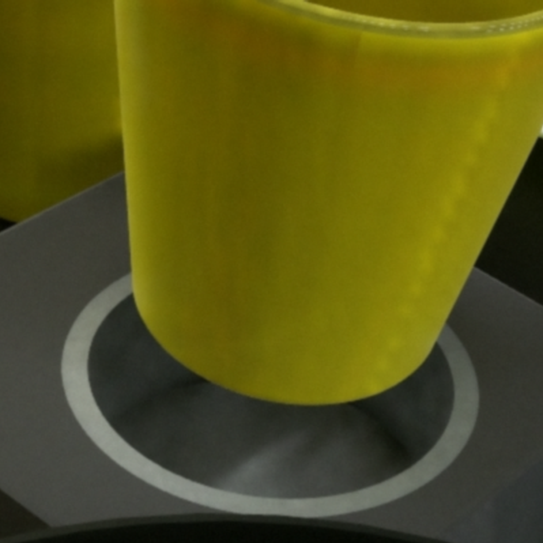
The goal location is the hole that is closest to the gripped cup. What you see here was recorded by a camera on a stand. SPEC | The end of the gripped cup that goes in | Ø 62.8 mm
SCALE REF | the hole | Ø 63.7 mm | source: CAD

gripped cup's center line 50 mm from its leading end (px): [333, 68]
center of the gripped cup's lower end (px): [286, 302]
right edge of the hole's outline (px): [454, 393]
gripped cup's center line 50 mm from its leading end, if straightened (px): [316, 56]
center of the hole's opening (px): [273, 371]
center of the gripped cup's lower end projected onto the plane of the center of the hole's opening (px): [284, 319]

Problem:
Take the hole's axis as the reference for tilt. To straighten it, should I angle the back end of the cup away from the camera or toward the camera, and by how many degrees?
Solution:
Away from the camera, 3 degrees

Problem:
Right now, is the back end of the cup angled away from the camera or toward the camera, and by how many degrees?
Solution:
Toward the camera, 3 degrees
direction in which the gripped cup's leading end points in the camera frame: [-0.19, 0.72, 0.67]

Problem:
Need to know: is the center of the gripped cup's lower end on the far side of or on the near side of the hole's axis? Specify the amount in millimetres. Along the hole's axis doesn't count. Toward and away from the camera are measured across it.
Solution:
far side, 14.9 mm

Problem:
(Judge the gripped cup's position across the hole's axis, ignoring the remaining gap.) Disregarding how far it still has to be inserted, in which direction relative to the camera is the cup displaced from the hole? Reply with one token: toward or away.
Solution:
away

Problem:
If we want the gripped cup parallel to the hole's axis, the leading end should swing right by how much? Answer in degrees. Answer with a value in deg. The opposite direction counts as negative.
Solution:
3

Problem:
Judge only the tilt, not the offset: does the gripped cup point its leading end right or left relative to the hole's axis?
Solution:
left
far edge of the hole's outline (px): [286, 263]
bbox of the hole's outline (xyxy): [87, 261, 453, 498]
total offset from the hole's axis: 15.0 mm
